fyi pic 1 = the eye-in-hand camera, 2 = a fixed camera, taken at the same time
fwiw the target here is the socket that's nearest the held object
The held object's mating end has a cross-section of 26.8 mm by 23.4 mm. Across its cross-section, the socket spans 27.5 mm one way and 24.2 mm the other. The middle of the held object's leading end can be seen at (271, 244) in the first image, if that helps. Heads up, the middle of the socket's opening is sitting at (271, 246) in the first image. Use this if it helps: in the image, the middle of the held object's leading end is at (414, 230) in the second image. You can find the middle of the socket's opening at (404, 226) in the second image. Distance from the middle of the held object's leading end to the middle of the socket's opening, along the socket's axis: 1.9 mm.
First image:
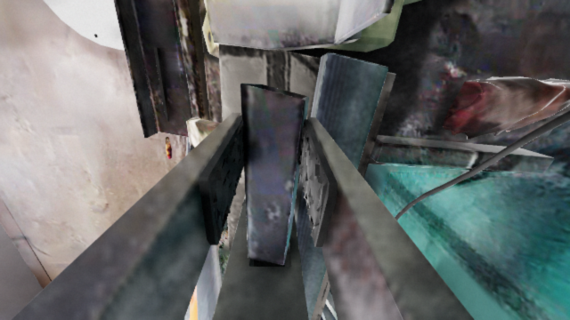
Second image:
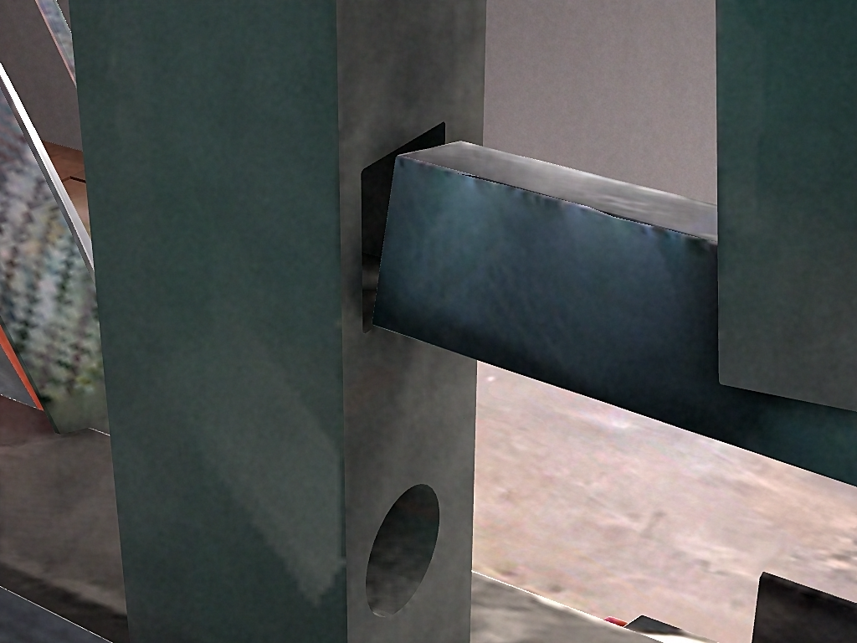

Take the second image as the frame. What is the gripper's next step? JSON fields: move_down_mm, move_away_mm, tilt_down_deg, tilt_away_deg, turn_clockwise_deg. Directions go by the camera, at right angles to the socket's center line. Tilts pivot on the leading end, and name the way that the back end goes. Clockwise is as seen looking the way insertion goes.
{"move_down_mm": -0.1, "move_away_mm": 0.1, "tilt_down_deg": -1, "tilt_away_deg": -1, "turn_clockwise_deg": -13}

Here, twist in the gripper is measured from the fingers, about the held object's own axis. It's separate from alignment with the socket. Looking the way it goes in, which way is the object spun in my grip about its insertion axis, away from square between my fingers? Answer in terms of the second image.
Clockwise

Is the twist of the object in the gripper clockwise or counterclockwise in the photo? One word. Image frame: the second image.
clockwise

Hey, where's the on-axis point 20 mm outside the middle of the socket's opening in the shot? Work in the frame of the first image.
(272, 222)

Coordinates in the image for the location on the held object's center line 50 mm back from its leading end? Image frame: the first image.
(275, 173)

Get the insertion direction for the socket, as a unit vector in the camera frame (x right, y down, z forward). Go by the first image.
[-0.07, 0.92, 0.39]

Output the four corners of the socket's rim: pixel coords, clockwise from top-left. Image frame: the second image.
(360, 170), (445, 120), (443, 276), (362, 335)

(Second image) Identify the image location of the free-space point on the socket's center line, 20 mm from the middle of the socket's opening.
(516, 256)

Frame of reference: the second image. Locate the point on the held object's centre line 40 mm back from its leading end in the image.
(649, 298)

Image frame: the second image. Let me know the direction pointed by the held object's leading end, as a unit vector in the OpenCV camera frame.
[-0.85, -0.27, 0.44]

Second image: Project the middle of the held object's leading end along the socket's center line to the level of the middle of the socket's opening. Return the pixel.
(404, 227)

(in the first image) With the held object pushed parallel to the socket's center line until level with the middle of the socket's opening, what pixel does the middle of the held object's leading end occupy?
(271, 246)

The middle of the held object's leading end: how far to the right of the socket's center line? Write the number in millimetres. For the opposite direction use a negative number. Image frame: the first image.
+0.1

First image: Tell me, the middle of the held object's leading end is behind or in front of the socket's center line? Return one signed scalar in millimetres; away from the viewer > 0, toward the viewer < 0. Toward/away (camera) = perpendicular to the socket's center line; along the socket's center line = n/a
+0.1

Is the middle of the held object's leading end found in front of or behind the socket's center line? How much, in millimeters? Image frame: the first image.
Behind, 0.1 mm
